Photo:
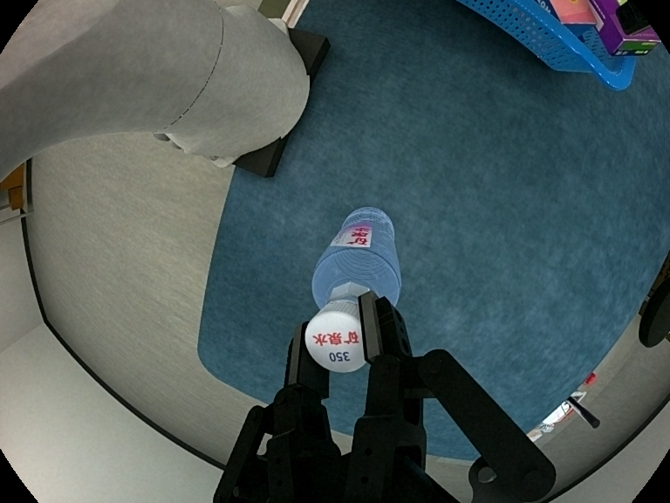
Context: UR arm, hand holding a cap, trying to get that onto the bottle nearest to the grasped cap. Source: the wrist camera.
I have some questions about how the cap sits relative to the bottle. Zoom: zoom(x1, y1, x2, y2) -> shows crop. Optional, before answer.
zoom(270, 270, 380, 380)
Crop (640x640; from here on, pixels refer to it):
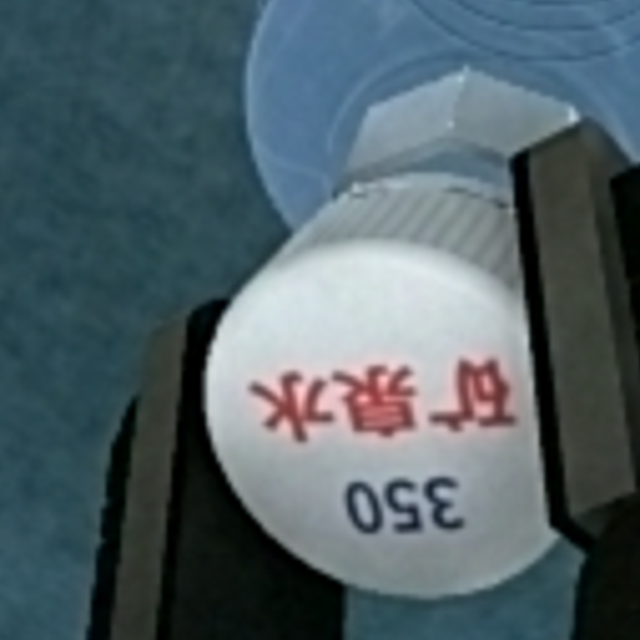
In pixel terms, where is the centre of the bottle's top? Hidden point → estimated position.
(458, 269)
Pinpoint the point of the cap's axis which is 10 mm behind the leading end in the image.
(411, 397)
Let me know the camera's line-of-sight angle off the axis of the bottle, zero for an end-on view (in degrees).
33.7
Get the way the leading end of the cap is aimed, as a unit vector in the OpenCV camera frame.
[0.31, -0.15, 0.94]
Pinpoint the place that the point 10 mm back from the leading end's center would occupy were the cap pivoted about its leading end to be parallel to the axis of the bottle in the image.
(427, 416)
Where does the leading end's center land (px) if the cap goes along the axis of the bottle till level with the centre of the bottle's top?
(453, 310)
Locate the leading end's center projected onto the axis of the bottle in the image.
(449, 306)
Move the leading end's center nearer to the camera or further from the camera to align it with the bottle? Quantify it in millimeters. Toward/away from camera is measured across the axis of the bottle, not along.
4.5 mm nearer
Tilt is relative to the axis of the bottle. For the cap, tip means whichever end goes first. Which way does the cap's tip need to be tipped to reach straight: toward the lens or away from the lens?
Toward the lens, by 8.6°.
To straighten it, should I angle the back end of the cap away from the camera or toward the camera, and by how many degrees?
Away from the camera, 8.6 degrees
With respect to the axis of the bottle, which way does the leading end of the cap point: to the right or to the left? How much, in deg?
9.6° right
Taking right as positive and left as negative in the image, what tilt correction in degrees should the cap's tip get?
-9.6°
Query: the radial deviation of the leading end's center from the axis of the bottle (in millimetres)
4.6
